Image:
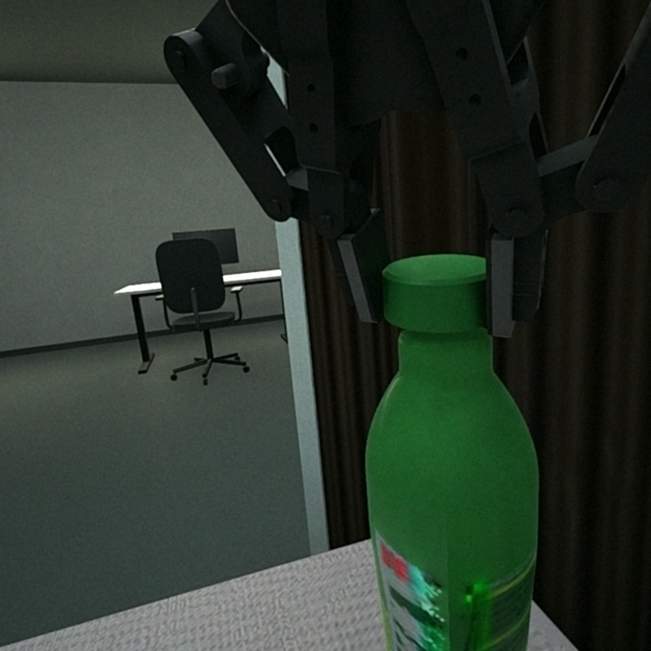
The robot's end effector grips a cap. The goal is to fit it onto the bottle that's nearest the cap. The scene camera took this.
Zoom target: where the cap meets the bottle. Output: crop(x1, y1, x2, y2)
crop(350, 240, 520, 410)
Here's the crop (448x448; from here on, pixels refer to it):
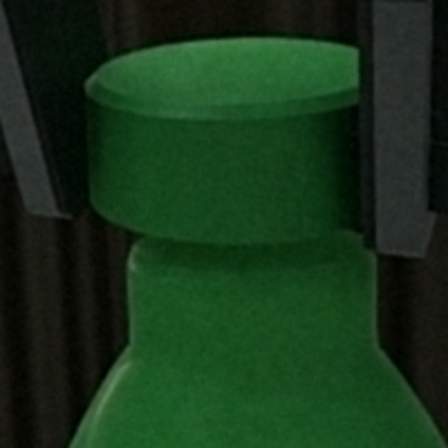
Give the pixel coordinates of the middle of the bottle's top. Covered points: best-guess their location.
[247, 244]
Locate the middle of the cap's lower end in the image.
[233, 190]
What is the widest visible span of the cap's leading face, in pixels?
298
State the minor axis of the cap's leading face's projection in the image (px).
97
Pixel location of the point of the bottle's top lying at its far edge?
[245, 219]
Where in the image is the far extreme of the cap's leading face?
[233, 147]
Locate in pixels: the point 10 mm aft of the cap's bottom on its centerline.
[234, 121]
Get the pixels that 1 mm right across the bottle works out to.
7.3
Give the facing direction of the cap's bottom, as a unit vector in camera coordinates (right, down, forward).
[0.09, 0.93, 0.35]
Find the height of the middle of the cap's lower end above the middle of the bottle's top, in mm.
8
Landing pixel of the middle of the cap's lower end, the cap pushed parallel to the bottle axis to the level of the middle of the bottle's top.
[235, 246]
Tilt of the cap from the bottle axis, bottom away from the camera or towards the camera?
away
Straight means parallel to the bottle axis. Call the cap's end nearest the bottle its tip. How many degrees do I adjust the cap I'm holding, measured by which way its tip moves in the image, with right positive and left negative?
2°
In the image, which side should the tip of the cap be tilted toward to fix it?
Right
